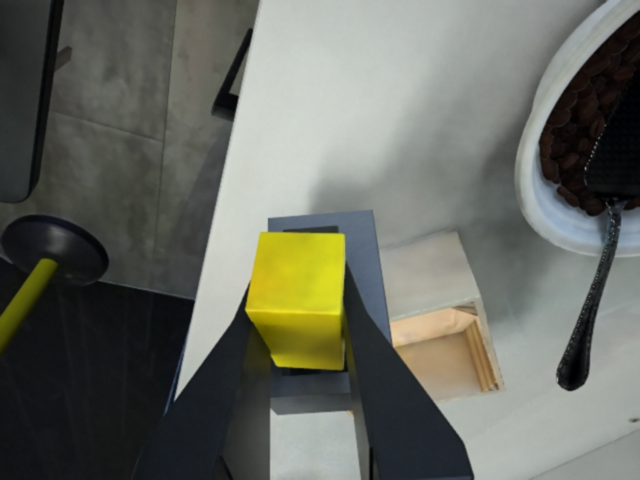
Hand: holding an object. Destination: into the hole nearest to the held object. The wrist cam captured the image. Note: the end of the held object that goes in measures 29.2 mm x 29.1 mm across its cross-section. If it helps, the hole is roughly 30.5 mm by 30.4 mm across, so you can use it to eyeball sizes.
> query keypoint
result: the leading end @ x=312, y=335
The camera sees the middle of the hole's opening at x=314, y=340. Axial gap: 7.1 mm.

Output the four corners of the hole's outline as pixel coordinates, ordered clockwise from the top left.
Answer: x=282, y=311, x=345, y=307, x=351, y=371, x=281, y=376

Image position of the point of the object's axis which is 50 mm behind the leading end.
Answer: x=299, y=284

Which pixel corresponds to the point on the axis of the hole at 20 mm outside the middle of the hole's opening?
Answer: x=310, y=324

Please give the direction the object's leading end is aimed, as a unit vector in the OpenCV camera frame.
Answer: [0.08, 0.55, 0.83]

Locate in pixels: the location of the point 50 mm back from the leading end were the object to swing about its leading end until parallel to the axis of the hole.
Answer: x=299, y=286

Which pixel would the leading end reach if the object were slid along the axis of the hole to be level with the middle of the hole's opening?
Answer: x=314, y=340

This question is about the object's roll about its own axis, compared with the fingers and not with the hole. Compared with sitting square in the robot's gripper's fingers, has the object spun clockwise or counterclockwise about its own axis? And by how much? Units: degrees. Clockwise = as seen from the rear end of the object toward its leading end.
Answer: clockwise, 7°

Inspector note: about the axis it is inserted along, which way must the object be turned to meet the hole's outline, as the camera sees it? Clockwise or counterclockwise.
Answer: counterclockwise

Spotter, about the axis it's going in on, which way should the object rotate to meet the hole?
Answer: Counterclockwise
